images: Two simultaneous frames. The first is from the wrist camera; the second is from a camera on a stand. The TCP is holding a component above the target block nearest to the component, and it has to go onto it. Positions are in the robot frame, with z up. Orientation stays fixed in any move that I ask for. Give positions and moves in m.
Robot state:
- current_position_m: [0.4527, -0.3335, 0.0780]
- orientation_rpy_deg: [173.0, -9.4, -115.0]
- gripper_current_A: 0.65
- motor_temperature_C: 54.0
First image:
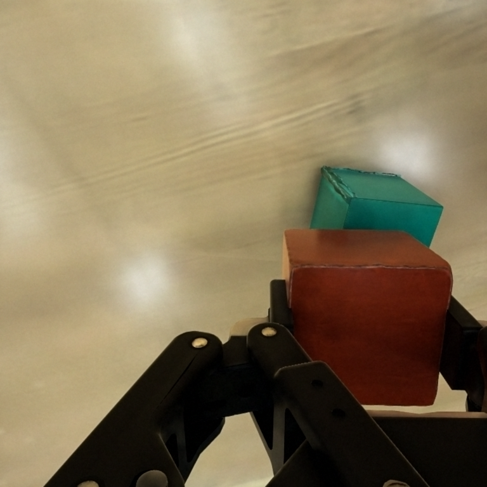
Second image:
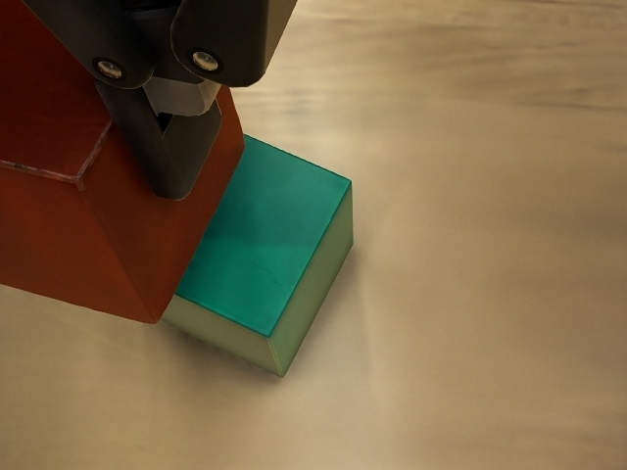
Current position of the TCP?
[0.4527, -0.3335, 0.0780]
